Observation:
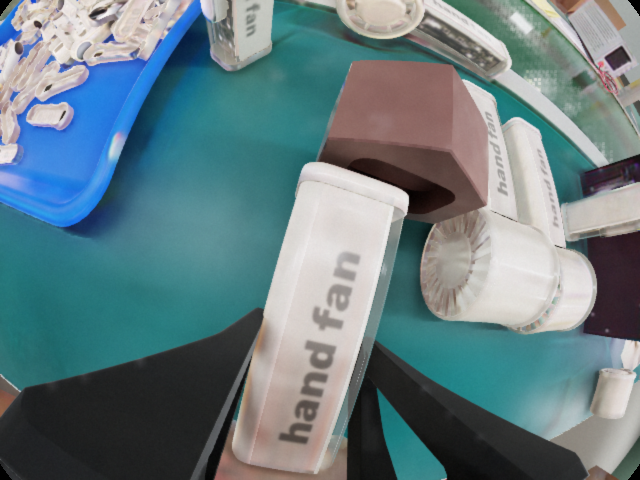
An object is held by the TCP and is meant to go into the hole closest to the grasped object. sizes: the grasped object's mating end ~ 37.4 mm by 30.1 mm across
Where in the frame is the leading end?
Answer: (351, 188)
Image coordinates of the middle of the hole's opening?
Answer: (395, 190)
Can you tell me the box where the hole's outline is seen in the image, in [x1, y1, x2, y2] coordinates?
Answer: [338, 158, 455, 214]
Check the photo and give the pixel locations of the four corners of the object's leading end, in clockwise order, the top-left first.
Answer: (306, 154), (418, 193), (383, 213), (297, 186)
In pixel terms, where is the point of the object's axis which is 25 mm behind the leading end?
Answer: (334, 256)
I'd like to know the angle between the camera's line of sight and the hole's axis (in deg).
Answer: 66
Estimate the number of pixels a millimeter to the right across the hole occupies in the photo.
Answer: 2.8
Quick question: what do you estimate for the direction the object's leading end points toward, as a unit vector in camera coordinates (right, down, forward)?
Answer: [0.26, -0.95, 0.16]
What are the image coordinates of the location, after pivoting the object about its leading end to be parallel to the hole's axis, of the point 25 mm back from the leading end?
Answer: (334, 256)
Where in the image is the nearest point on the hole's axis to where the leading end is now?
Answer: (393, 196)
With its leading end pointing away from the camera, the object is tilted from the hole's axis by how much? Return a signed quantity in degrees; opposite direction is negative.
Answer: -1
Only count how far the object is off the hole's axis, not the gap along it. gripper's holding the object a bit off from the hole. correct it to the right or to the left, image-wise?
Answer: to the right
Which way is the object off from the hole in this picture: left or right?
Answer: left
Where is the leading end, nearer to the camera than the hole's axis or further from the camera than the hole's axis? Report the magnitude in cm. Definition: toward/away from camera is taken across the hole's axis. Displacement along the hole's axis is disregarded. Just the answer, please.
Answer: 0.21 cm further
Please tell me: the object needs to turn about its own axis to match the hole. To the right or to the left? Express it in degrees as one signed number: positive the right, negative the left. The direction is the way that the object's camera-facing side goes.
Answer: 1
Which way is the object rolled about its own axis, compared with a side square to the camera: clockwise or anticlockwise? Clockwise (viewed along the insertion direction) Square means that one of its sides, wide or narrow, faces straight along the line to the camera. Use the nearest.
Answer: Clockwise
